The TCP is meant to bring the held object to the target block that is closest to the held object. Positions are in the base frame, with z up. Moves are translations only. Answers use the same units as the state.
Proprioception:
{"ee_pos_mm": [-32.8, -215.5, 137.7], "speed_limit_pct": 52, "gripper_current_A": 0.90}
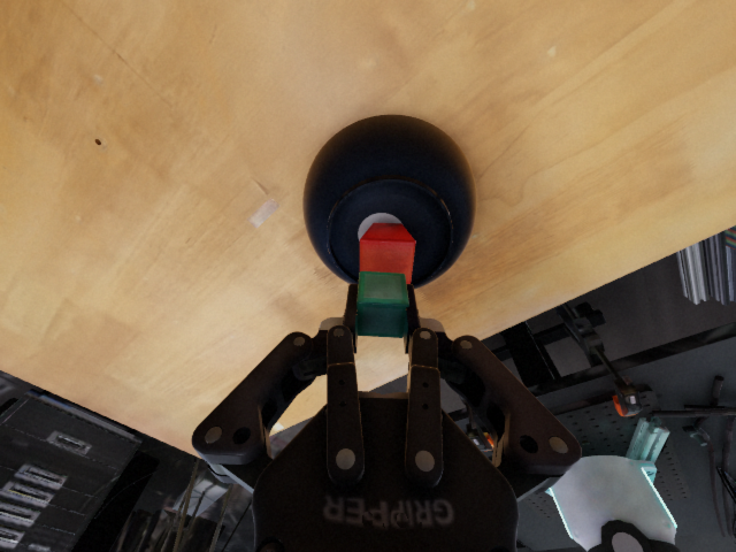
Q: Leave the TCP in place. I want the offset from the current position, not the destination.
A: [0.0, 0.0, 0.0]
